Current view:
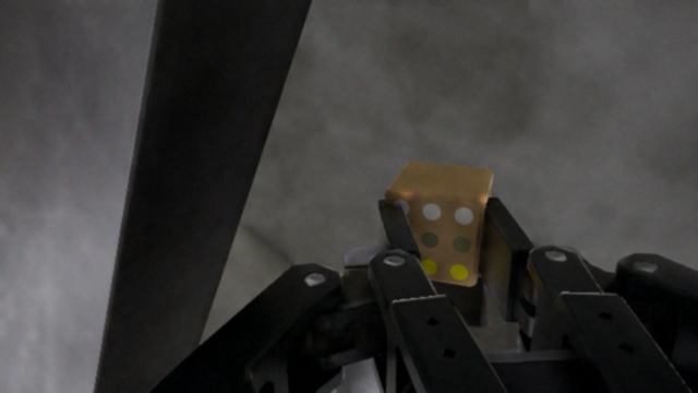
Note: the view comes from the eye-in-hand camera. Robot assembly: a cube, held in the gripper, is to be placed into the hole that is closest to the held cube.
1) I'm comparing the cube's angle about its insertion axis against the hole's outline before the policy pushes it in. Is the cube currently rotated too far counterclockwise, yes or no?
No.
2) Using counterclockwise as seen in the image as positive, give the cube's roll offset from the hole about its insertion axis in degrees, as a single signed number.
-8
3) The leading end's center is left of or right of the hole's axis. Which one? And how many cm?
0.2 cm left
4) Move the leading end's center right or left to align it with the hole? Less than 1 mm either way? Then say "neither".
right
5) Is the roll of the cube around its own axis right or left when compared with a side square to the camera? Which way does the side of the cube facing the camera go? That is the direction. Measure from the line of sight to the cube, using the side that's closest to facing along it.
left
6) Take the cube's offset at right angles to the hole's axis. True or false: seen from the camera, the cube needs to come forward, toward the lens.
False
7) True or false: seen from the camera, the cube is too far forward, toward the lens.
True
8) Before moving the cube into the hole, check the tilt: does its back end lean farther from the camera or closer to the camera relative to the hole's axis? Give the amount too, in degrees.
1 deg closer
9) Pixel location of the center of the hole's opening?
(439, 296)
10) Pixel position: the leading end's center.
(436, 259)
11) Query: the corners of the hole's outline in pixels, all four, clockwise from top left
(399, 269), (484, 277), (487, 327), (389, 317)
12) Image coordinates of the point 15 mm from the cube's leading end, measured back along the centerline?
(439, 218)
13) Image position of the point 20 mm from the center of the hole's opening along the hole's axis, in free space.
(442, 244)
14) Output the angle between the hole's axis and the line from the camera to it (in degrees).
58
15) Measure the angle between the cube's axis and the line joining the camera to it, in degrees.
60
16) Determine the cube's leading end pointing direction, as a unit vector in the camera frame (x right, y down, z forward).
[0.01, 0.92, 0.40]
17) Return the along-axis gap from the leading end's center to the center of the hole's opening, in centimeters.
1.6
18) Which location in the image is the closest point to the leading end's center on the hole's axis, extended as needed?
(442, 256)
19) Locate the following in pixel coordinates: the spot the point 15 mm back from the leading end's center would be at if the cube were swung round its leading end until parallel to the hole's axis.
(439, 218)
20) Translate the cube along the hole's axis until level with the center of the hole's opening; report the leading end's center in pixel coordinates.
(434, 299)
